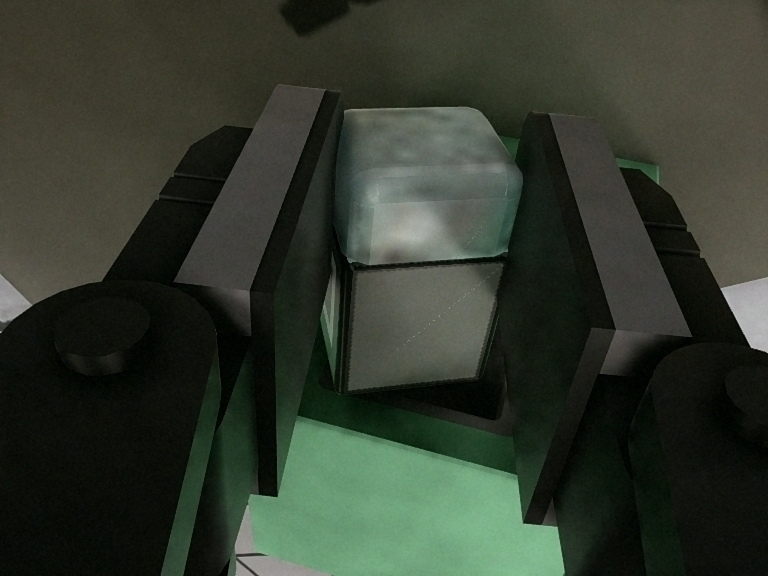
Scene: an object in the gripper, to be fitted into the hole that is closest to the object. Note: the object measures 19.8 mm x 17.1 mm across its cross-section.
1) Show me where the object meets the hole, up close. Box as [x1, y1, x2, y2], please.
[180, 100, 600, 520]
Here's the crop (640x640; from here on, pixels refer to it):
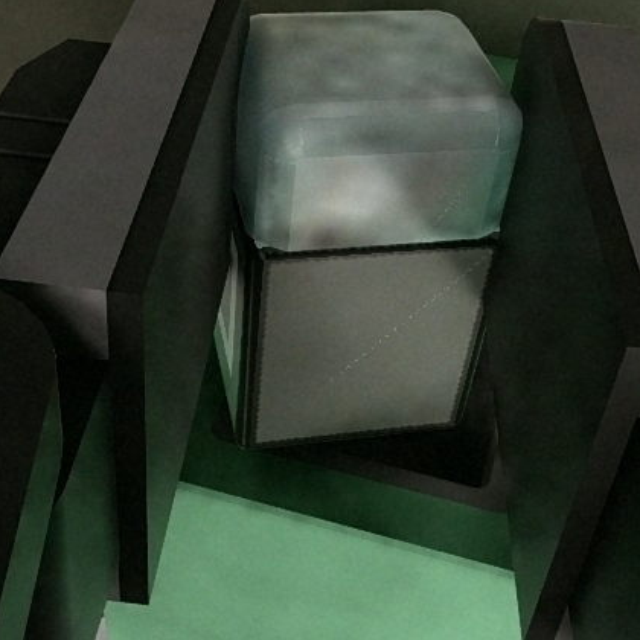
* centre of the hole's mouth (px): (386,379)
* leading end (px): (330,372)
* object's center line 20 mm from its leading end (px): (355,194)
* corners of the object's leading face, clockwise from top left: (208,318), (409,302), (462,431), (236,456)
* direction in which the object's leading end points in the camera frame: [-0.09, 0.75, 0.66]
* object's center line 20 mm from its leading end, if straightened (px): (348,196)
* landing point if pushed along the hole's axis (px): (328,387)
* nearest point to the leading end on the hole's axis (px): (388,365)

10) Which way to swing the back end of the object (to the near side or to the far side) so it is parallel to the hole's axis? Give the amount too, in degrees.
1° to the near side

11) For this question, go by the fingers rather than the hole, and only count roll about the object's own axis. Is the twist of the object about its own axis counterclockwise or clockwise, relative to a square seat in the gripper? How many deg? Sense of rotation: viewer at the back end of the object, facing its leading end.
16° counterclockwise

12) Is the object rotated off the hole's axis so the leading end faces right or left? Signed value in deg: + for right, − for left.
-1

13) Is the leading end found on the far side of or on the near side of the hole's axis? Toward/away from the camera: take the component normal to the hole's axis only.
near side

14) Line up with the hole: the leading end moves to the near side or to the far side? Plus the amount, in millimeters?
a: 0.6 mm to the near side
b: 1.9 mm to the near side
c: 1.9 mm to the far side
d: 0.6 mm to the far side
c

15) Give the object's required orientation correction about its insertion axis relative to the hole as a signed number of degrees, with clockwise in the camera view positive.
28°
